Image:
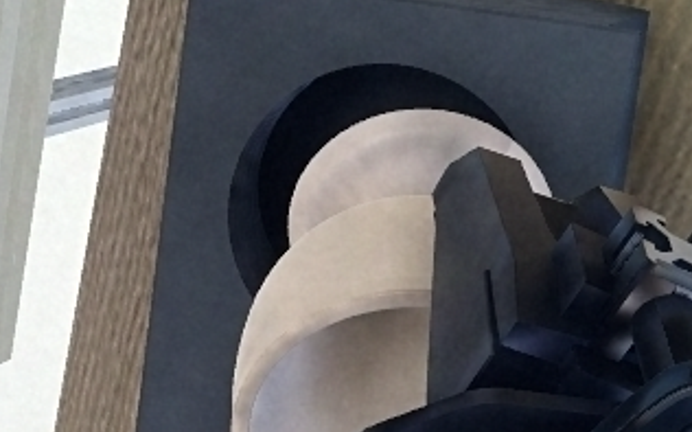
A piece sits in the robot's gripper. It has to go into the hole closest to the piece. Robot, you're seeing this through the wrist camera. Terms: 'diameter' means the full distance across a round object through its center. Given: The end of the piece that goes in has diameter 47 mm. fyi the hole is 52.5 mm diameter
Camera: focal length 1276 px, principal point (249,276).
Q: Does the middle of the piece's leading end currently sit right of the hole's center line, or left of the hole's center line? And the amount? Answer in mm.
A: Right, 7.2 mm

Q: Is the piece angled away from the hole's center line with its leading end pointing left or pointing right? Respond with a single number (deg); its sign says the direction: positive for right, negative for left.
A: -2

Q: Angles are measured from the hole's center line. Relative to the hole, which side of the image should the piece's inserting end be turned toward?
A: Right

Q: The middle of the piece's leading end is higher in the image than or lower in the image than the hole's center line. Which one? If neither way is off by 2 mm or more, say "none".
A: none

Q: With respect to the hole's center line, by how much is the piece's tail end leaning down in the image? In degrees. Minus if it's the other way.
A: 20

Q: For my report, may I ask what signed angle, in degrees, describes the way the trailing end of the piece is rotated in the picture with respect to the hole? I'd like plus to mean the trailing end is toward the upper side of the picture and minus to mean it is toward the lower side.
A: -20°

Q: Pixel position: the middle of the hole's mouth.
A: (379,219)

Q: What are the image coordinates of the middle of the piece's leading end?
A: (420,226)

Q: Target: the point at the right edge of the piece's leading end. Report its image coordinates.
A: (554,228)

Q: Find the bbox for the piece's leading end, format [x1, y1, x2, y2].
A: [290, 105, 554, 335]

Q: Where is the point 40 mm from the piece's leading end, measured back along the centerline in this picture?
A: (417,370)

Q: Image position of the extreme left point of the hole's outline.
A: (227,215)

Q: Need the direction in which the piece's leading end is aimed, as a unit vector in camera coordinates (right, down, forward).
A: [0.12, -0.52, 0.84]

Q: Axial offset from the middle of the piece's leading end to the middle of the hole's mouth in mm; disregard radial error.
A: Hard to tell when looking along the axis: probably 0 to 18 mm. A side view would help.

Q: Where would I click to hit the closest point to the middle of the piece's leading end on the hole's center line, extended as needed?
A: (376,227)

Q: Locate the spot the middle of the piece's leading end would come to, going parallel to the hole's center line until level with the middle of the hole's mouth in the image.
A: (421,218)

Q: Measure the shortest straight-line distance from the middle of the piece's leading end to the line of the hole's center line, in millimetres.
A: 7.2 mm
